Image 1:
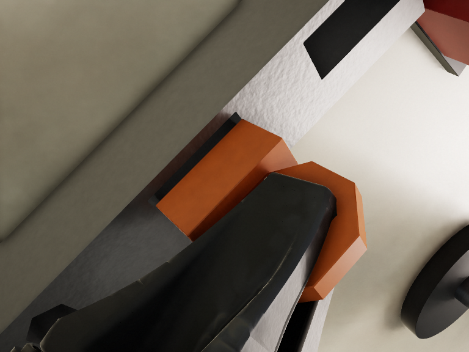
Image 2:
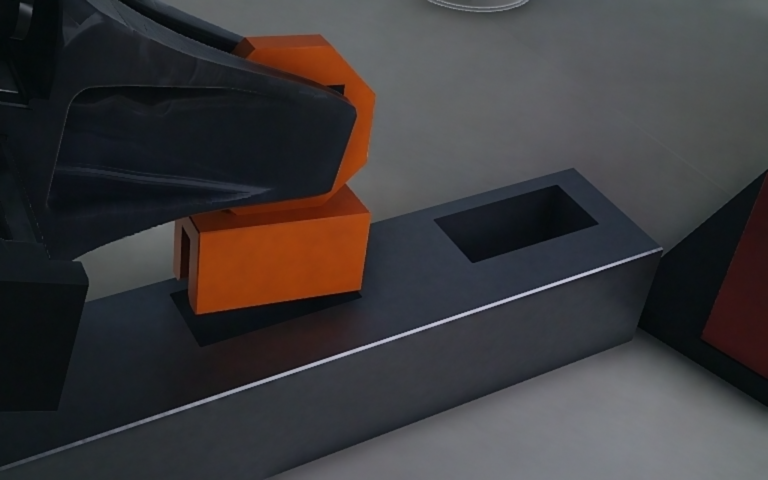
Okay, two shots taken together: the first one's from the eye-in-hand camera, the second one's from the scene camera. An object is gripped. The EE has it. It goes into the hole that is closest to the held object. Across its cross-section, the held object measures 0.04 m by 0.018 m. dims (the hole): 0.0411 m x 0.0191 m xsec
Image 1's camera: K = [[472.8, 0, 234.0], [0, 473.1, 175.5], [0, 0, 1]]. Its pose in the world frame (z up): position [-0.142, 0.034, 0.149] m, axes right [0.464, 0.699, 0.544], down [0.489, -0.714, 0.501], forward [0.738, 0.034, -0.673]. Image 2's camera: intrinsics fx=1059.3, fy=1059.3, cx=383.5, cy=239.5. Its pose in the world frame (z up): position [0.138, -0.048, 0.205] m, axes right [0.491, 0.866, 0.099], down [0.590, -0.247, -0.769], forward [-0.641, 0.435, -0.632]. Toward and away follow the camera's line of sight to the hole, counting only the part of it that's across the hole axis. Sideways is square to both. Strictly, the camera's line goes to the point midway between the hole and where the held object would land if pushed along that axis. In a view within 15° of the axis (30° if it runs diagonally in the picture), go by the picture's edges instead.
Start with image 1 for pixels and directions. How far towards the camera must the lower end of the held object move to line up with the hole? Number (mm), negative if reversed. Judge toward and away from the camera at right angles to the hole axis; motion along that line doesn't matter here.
0.0
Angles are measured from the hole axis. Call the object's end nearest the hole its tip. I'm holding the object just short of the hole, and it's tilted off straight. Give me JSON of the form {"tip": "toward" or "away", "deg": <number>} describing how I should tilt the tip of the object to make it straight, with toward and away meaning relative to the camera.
{"tip": "toward", "deg": 6.7}
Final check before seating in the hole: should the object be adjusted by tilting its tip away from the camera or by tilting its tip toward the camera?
It should be adjusted by tilting its tip 6.7° toward the camera.
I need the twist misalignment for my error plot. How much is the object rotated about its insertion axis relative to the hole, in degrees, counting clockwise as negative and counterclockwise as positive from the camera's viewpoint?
-5.3°
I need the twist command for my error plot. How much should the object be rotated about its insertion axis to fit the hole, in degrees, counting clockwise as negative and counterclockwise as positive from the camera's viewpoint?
5.3°
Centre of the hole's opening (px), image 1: (206, 170)
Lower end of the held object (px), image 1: (213, 177)
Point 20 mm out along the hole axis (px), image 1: (238, 202)
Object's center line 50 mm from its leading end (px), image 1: (315, 249)
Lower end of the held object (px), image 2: (267, 281)
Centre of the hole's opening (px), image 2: (267, 295)
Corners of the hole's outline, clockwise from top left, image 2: (169, 293), (326, 249), (362, 297), (200, 347)
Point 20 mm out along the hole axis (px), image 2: (269, 230)
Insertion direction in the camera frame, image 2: [-0.10, 0.77, 0.63]
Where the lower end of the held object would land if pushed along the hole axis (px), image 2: (266, 295)
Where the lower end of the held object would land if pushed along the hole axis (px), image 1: (206, 170)
